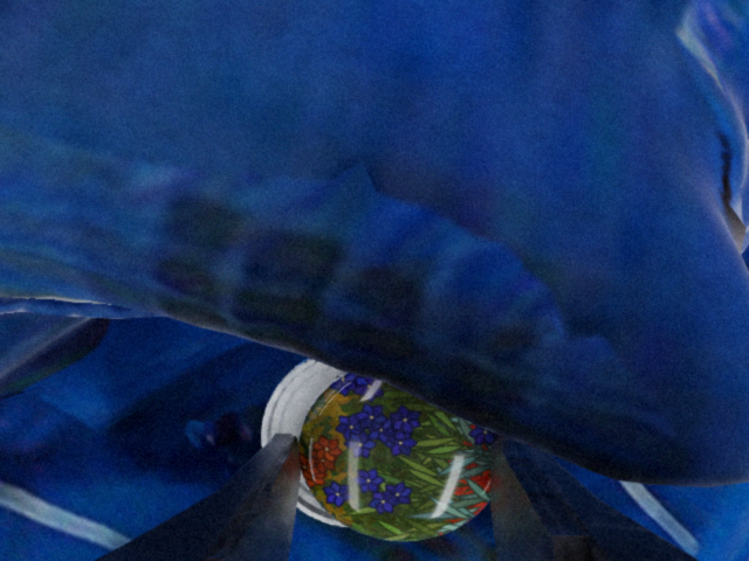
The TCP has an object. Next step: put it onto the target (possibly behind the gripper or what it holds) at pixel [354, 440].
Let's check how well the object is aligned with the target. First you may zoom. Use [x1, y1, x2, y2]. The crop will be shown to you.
[200, 121, 640, 561]
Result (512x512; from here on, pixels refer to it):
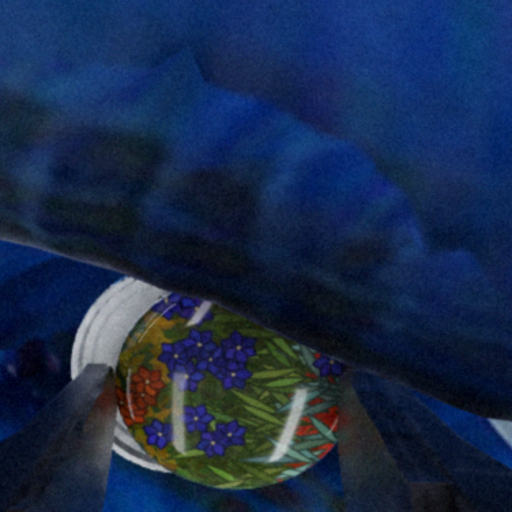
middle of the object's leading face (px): [234, 383]
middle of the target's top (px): [179, 371]
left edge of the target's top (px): [70, 357]
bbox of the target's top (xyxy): [71, 265, 289, 474]
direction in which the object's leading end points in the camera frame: [0.04, -0.32, 0.95]
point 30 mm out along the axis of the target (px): [163, 445]
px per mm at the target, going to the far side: 5.0
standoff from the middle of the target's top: 5 mm
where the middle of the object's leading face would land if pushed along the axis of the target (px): [234, 373]
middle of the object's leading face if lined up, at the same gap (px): [177, 382]

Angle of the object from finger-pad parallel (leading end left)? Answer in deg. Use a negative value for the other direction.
0

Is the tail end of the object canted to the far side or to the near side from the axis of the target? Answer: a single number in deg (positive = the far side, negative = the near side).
10

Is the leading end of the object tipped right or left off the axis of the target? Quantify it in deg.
left, 1 degree
